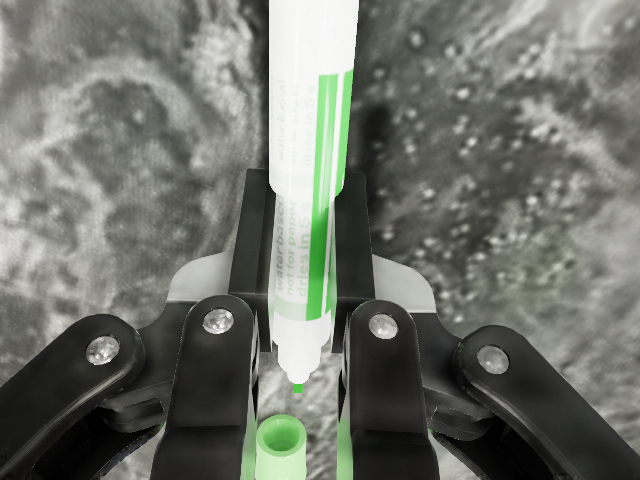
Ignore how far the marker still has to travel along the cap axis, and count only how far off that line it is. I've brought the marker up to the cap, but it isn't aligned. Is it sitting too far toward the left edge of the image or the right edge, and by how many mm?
The right edge, 5 mm

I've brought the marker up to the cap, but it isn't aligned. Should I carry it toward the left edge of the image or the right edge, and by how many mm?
The left edge, 5 mm

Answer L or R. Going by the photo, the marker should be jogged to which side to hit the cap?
L

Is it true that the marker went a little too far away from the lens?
No
